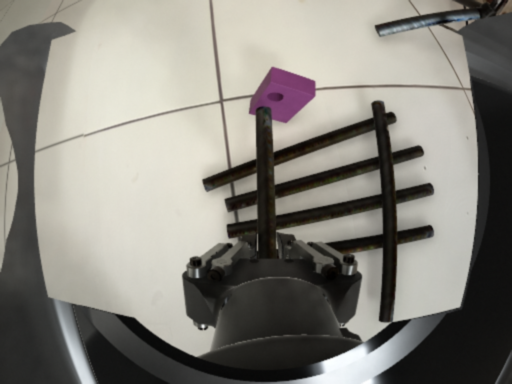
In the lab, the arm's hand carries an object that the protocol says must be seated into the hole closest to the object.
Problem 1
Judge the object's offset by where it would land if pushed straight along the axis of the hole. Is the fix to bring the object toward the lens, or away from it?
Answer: Toward the lens, 5 mm.
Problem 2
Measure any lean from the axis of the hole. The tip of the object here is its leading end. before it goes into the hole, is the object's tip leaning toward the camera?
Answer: no
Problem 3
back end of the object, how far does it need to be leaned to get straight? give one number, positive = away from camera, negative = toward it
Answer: +5°
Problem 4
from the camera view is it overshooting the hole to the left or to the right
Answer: to the left
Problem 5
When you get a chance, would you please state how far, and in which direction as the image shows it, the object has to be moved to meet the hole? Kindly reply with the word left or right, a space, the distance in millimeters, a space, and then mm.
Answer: right 12 mm
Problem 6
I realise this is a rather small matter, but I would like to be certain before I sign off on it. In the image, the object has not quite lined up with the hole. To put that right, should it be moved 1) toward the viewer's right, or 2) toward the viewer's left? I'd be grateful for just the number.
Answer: 1
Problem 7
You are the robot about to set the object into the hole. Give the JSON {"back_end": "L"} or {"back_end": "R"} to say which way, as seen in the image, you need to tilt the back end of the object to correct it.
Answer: {"back_end": "L"}
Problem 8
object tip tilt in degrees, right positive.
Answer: -6
